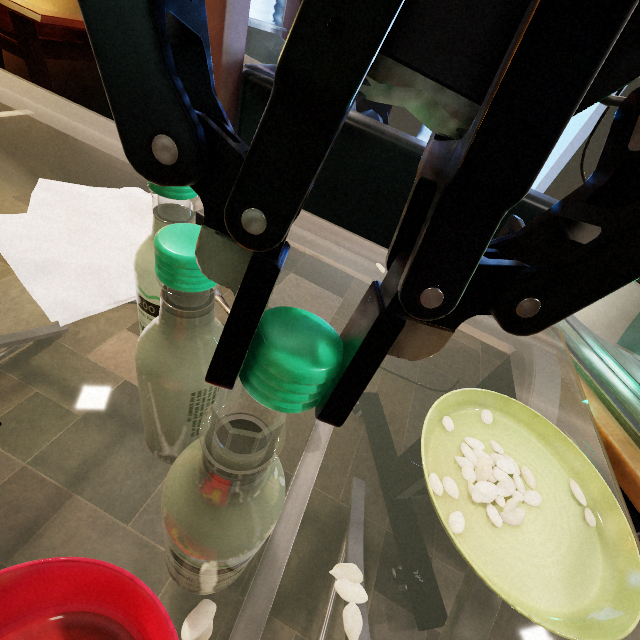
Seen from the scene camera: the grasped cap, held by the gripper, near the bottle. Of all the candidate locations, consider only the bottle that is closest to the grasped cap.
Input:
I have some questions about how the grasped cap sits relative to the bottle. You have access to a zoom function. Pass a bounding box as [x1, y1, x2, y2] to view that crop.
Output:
[180, 290, 390, 500]
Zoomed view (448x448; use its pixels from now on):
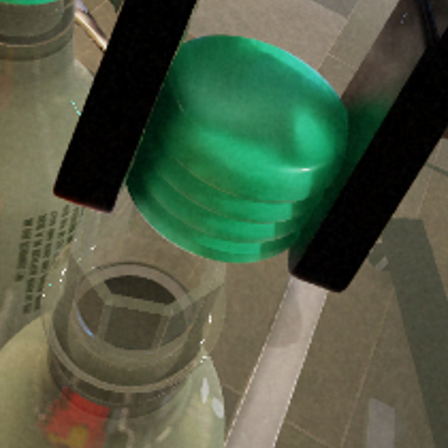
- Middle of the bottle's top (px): [154, 239]
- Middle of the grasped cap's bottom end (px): [217, 185]
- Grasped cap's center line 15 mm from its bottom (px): [257, 106]
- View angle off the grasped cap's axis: 46 deg
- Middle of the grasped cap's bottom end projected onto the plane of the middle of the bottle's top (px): [213, 197]
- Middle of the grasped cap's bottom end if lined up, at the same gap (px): [158, 228]

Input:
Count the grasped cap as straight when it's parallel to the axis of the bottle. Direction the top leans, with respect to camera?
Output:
Away from the camera.

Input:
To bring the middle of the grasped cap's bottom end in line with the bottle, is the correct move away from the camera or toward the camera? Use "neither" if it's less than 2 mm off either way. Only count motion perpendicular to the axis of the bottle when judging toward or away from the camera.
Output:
Toward

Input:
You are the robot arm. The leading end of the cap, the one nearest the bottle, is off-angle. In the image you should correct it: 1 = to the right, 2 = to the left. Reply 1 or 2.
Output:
1

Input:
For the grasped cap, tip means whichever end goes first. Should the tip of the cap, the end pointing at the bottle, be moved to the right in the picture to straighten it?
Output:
Yes

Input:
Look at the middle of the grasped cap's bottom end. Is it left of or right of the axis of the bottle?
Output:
Right

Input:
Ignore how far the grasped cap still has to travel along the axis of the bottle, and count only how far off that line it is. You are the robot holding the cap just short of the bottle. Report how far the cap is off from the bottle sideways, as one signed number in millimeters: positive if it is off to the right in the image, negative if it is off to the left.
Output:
+5.5 mm
